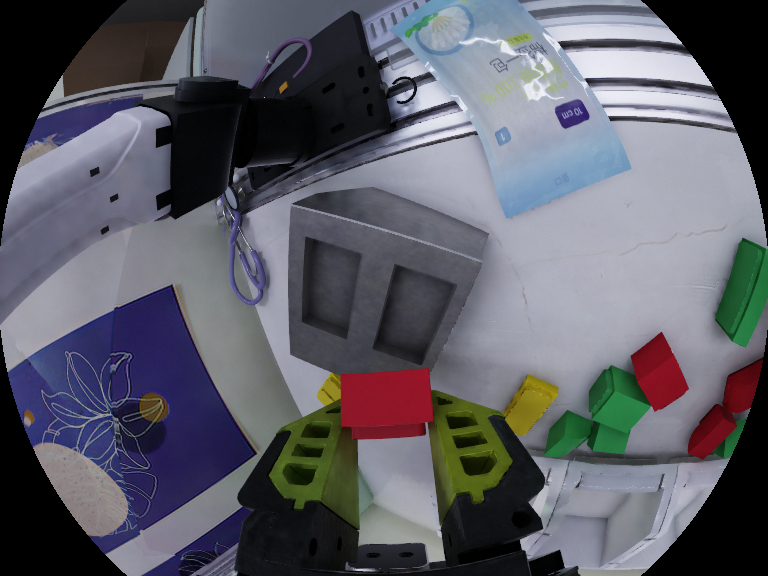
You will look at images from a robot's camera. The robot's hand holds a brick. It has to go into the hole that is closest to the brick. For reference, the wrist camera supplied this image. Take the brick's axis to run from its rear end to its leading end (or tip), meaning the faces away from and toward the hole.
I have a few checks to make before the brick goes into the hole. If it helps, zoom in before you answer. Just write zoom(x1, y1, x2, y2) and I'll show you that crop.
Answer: zoom(260, 220, 580, 540)
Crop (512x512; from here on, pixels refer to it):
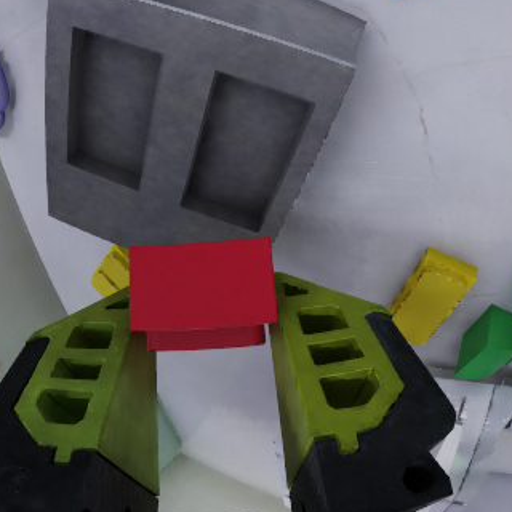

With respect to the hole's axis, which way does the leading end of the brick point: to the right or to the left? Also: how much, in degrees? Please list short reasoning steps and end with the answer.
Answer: Leading end at x=207, y=263
20 mm back along its center line: x=211, y=330
If it were straight, that would be at x=188, y=319
The difference has a component of 27.0 px to the right
At about 3.65 px/mm, that's 27.0 / 3.65 = 7.4 mm
Its rear end leans asin(7.4 / 20) = 22° that way, so its leading end points to the left
=> 22° left

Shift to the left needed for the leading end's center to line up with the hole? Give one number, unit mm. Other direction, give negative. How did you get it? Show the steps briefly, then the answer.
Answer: Leading end at x=207, y=263, hole at x=239, y=161
Gap along the axis ≈ 50.9 mm
Pushed straight in, it lands at x=240, y=162
Its miss has a component of 0.6 px to the right
Scale that way ≈ 2.61 px/mm
Offset = 0.6 / 2.61 = 0.2 mm
=> +0.2

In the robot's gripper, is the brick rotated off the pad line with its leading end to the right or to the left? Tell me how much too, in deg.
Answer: 1° right

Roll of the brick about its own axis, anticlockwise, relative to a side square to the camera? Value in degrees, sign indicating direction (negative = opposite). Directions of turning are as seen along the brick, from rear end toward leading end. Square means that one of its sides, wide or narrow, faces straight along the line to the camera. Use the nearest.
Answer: +3

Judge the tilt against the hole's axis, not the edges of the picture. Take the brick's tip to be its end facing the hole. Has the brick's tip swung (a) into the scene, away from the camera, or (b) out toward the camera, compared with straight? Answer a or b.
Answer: b

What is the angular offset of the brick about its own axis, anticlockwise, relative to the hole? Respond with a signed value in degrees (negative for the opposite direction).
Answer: +14

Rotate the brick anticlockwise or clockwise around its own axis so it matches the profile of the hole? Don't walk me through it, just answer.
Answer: Clockwise

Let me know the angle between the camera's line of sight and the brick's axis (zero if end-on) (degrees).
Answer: 81

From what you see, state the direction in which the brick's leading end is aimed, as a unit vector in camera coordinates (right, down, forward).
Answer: [-0.06, -0.87, 0.49]
